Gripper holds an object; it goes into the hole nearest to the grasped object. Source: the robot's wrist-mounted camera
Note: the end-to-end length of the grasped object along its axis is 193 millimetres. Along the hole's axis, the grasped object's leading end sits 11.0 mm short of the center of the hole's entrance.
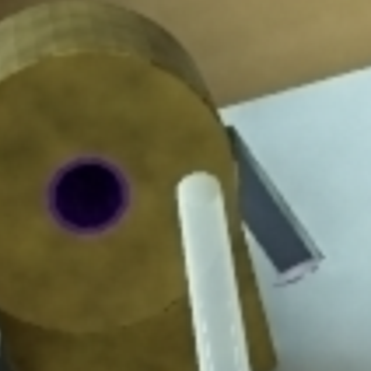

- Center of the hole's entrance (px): x=88, y=196
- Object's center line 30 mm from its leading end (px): x=221, y=346
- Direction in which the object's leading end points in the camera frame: [-0.13, -0.59, 0.79]
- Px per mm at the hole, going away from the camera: 6.6
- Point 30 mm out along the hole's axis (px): x=105, y=283
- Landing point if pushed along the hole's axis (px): x=188, y=161

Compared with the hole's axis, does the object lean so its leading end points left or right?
Right

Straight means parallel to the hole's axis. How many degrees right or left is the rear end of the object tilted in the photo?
6° left.

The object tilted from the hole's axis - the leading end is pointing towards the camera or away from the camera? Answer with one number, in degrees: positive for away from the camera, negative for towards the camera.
-17

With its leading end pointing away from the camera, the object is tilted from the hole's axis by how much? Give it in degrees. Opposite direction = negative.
-17

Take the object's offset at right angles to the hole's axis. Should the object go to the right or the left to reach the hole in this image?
The left

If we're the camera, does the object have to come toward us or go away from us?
away from us

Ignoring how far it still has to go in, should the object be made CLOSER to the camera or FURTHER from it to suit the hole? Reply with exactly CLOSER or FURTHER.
FURTHER
